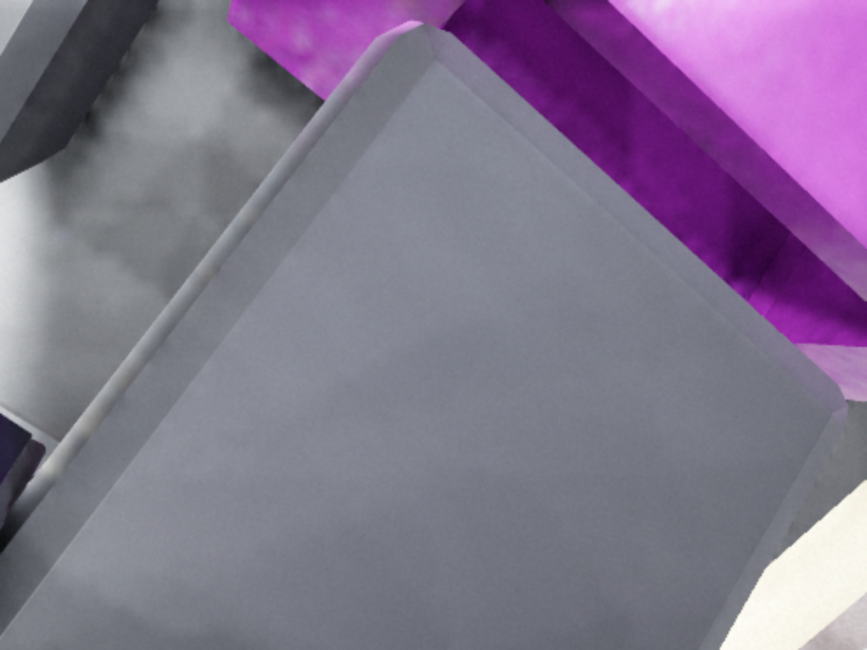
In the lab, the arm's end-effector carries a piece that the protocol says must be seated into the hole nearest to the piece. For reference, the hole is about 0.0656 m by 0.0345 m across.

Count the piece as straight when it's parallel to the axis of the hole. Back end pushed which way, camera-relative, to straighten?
Away from the camera.
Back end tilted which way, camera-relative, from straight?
Toward the camera.
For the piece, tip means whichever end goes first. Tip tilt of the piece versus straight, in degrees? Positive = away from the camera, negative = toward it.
+3°
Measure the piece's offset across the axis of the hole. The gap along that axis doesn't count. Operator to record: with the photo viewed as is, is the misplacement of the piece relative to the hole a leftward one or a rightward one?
Leftward
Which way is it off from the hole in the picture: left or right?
Left
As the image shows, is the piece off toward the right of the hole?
No
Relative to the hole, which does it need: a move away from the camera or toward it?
away
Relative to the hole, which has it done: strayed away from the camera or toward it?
toward
